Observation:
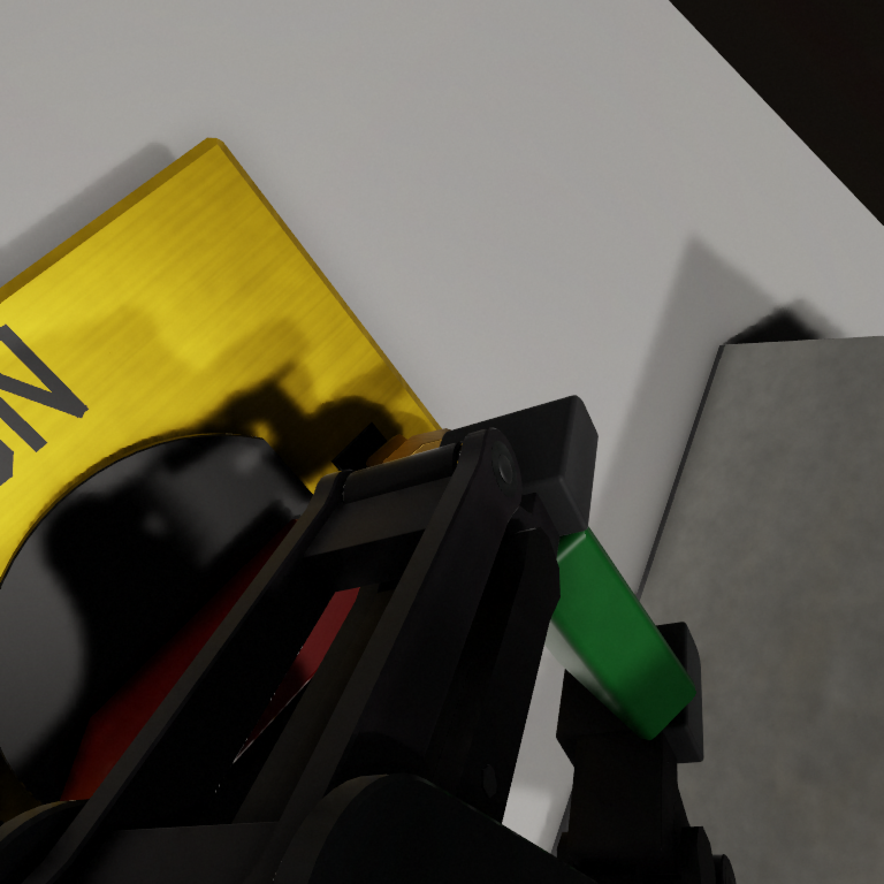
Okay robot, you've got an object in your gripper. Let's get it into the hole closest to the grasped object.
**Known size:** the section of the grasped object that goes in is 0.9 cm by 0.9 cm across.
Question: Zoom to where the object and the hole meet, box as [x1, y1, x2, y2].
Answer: [270, 390, 440, 560]
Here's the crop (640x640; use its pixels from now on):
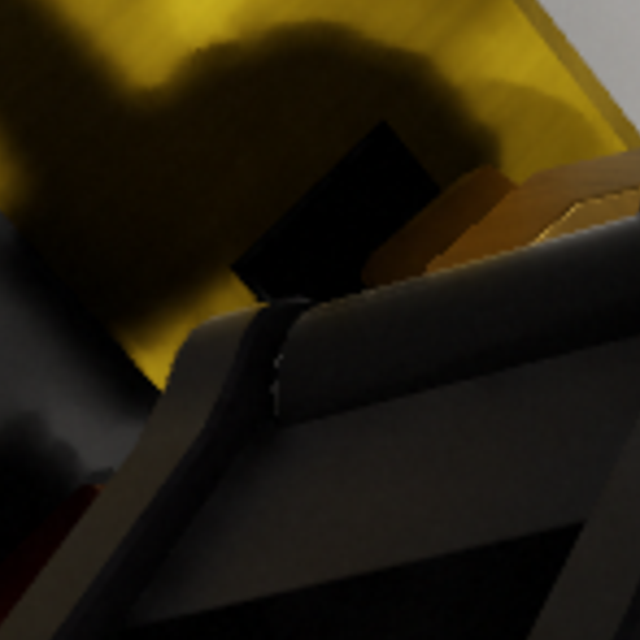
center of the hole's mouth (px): [373, 271]
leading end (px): [451, 262]
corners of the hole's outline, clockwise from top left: [243, 267], [382, 133], [497, 275], [365, 409]
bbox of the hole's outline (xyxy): [243, 133, 497, 409]
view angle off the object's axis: 27.4°
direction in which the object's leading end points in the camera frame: [-0.42, -0.27, 0.87]
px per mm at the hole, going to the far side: 16.8
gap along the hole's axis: 4.3 mm
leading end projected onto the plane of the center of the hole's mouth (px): [415, 256]
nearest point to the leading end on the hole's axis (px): [408, 278]
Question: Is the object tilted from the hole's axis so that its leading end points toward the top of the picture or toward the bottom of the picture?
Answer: up
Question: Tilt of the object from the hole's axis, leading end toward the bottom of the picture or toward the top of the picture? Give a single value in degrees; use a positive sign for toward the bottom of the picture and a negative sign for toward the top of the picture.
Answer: -12.6
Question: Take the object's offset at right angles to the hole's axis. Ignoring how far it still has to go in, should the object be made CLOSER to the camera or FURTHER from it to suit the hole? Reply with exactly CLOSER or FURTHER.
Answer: CLOSER
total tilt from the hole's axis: 12.8°
